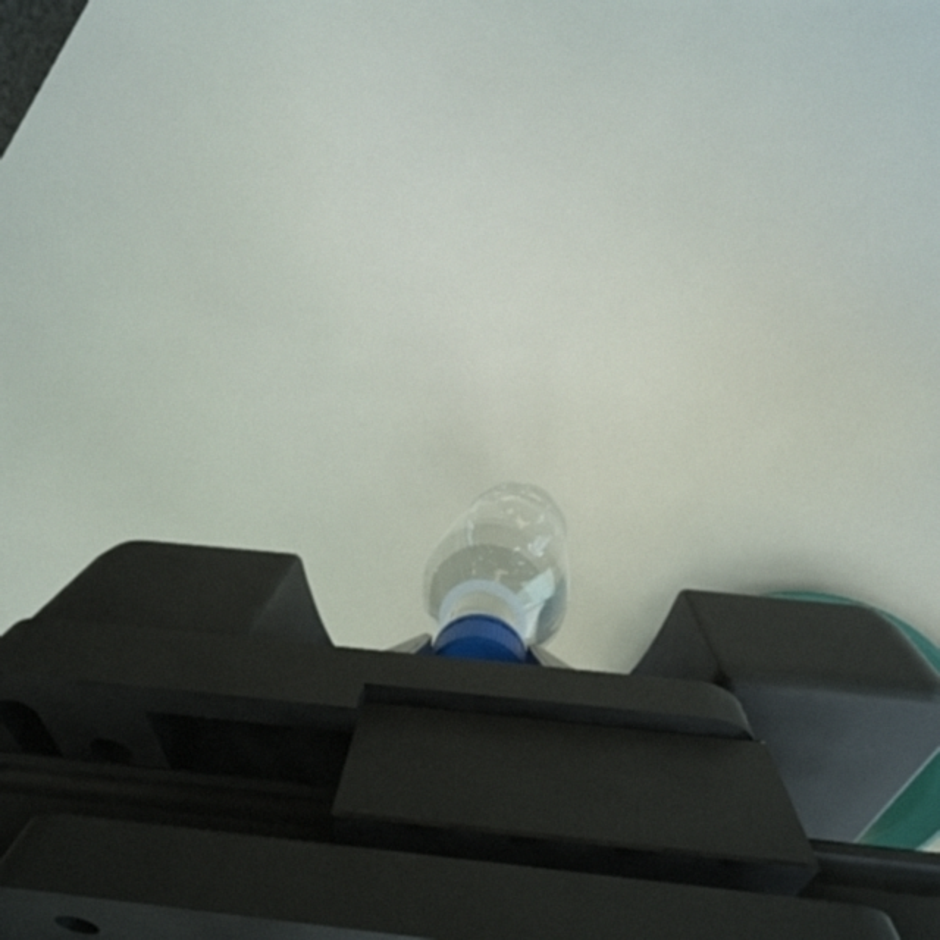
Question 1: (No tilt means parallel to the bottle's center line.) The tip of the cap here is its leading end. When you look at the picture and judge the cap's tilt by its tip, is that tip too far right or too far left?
The tip is too far left.
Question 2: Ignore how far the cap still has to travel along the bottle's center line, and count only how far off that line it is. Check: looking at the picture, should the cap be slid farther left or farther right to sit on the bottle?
Farther left
